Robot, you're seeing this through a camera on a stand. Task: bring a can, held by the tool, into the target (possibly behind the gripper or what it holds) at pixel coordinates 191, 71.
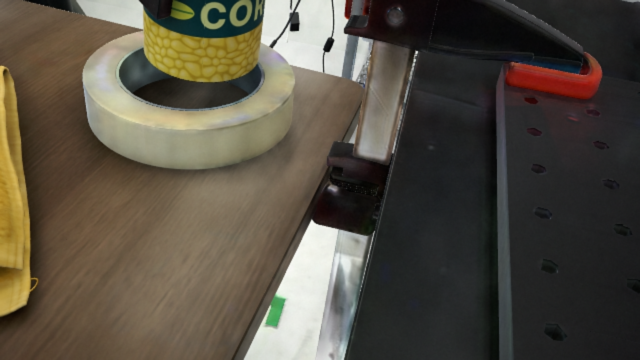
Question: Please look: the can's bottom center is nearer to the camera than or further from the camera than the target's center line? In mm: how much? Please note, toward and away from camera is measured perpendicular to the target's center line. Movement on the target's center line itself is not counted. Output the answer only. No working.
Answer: further, 15.3 mm

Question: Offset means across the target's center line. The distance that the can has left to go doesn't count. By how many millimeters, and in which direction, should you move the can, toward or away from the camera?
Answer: 15.3 mm toward the camera

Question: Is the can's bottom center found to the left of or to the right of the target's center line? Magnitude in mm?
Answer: right, 6.0 mm

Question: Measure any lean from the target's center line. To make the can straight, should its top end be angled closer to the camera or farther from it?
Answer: It should be angled farther from the camera.

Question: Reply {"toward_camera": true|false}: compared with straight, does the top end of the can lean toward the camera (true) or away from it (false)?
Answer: {"toward_camera": true}

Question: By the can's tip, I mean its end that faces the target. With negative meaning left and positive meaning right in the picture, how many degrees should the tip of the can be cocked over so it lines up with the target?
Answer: 2°
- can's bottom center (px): (202, 51)
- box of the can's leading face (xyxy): [143, 22, 258, 83]
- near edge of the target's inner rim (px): (191, 109)
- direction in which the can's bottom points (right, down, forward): [-0.16, 0.74, 0.65]
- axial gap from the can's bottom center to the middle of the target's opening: 4.8 mm
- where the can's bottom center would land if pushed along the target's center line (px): (202, 58)
